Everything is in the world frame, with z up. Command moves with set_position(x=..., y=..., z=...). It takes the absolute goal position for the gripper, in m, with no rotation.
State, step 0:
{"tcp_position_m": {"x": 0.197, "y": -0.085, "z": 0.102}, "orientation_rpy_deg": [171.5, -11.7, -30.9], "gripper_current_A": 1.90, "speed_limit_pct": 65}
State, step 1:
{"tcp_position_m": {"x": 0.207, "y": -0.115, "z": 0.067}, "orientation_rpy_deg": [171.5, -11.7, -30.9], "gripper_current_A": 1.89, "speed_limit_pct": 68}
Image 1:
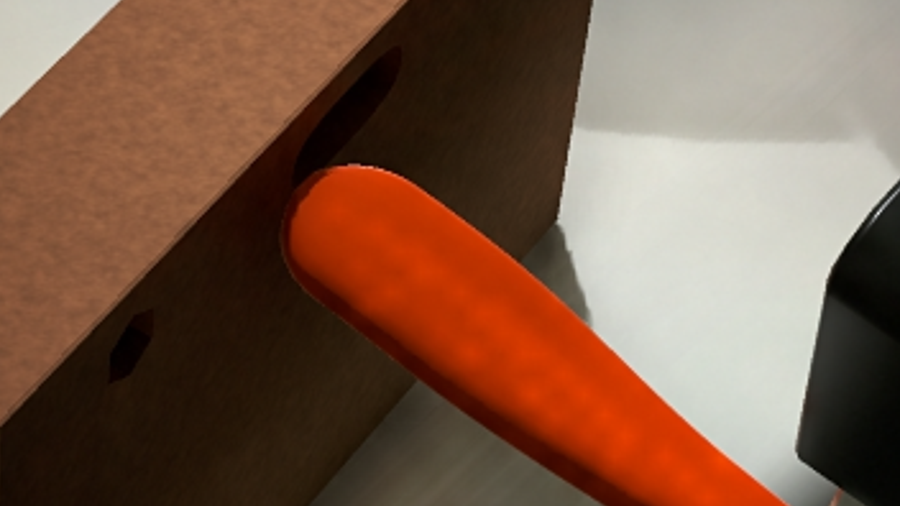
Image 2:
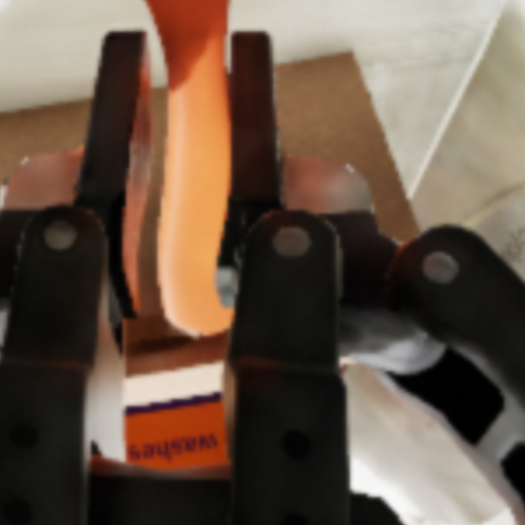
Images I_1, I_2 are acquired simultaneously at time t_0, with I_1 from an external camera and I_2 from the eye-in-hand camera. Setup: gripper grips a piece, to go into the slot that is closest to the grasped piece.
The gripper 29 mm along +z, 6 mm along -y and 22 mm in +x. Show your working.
Now at {"x": 0.207, "y": -0.115, "z": 0.067}
Move by {"x": 0.022, "y": -0.006, "z": 0.029}
x: 0.207 + 0.022 = 0.229
y: -0.115 - 0.006 = -0.121
z: 0.067 + 0.029 = 0.096
Answer: set_position(x=0.229, y=-0.121, z=0.096)
